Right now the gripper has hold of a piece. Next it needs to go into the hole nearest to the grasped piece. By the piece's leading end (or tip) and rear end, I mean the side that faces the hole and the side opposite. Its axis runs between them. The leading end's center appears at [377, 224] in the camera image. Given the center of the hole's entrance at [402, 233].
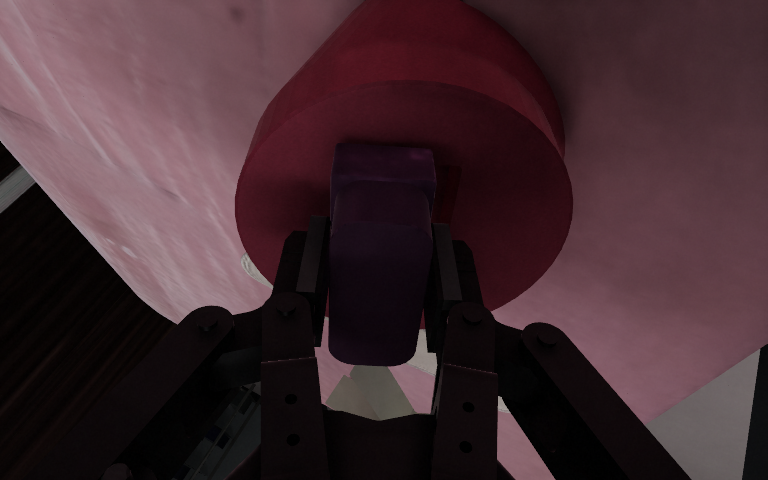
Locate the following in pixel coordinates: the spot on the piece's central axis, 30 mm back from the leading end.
[376, 282]
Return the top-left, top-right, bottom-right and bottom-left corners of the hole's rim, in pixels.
[359, 159], [462, 166], [436, 291], [354, 287]
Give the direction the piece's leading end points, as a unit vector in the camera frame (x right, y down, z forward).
[0.00, -0.62, 0.78]
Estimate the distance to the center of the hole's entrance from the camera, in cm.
20.1 cm
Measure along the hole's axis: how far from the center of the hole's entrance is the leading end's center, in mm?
7.5 mm
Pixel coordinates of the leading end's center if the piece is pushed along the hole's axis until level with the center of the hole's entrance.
[378, 210]
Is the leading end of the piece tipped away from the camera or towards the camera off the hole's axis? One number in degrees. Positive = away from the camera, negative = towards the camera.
6
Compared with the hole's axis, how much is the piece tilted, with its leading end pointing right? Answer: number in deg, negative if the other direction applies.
-1
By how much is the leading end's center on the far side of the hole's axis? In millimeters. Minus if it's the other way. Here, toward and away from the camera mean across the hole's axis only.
-11.7
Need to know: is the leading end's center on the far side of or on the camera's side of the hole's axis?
Camera's side
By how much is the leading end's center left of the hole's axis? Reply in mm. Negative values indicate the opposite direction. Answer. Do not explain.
9.0
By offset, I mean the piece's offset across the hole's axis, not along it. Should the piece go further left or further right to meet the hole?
right
